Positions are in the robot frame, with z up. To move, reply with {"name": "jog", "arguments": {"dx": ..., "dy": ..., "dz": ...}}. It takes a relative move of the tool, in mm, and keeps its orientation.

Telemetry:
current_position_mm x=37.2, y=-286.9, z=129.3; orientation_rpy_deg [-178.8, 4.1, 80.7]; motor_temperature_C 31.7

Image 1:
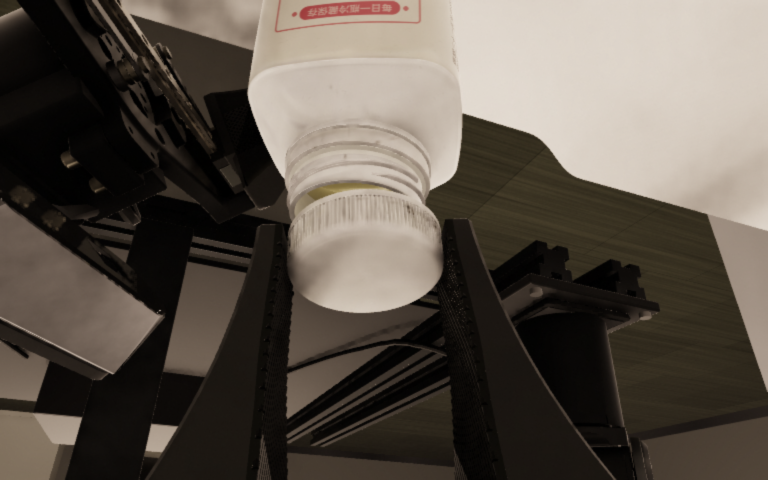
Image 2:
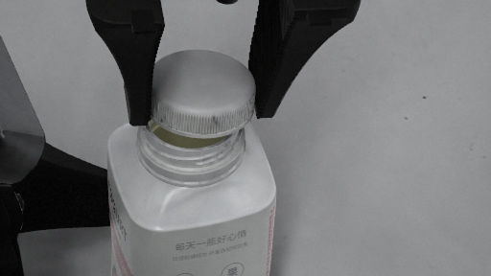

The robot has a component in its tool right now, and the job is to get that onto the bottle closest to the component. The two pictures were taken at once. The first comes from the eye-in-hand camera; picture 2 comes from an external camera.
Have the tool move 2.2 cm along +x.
{"name": "jog", "arguments": {"dx": 22.0, "dy": 0.0, "dz": 0.0}}
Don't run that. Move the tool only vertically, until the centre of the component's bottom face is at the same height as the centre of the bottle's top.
{"name": "jog", "arguments": {"dx": 0.0, "dy": 0.0, "dz": -5.8}}
